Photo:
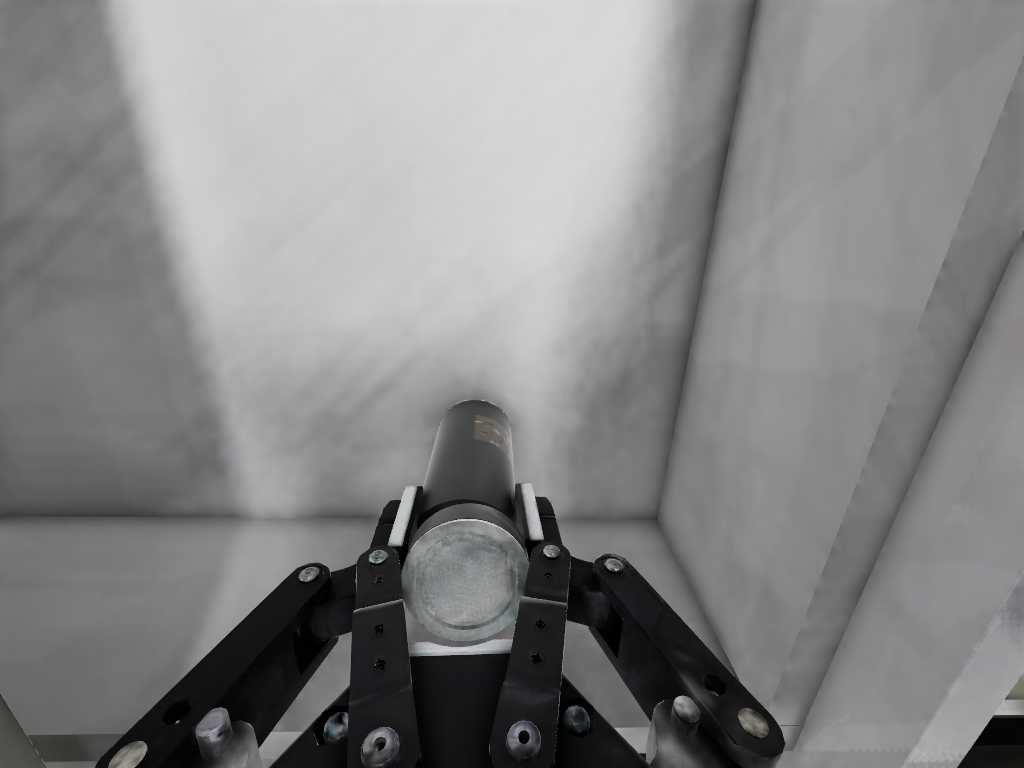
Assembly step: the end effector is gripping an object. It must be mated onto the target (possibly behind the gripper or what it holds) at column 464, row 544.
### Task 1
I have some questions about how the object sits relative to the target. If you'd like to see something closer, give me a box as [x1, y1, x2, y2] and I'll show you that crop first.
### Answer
[380, 430, 600, 650]
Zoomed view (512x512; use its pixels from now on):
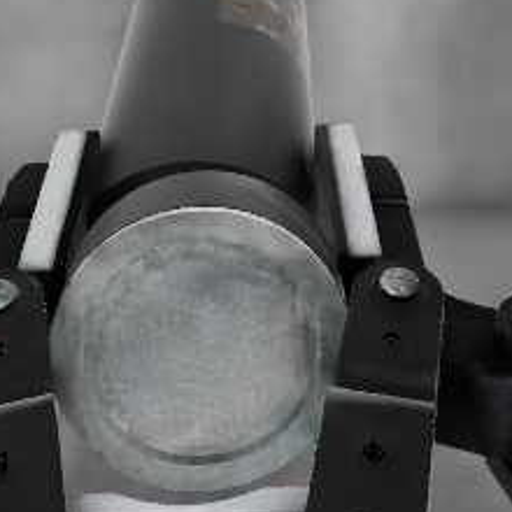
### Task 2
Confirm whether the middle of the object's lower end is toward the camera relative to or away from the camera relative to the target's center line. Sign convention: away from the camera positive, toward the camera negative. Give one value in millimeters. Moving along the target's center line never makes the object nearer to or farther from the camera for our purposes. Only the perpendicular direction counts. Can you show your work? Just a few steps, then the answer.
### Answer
Leading end at [205, 303], target at [196, 265]
Gap along the axis ≈ 12.7 mm
Pushed straight on, it lands at [210, 242]
Its miss has a component of 23.7 px toward the camera
Scale that way ≈ 4.96 px/mm
Offset = 23.7 / 4.96 = 4.8 mm
Answer: -4.8
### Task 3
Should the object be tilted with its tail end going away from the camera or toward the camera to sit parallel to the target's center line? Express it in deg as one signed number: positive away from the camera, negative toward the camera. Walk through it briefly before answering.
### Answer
If it were straight, the object would be seen about 44° from end-on
It's seen about 29° from end-on
Its tail end leans 44 - 29 = 15° toward the camera, so its leading end points away from the camera
Answer: 15
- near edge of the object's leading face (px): [218, 169]
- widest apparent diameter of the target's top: 252 px
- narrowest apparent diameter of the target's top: 195 px
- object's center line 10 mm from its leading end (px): [201, 341]
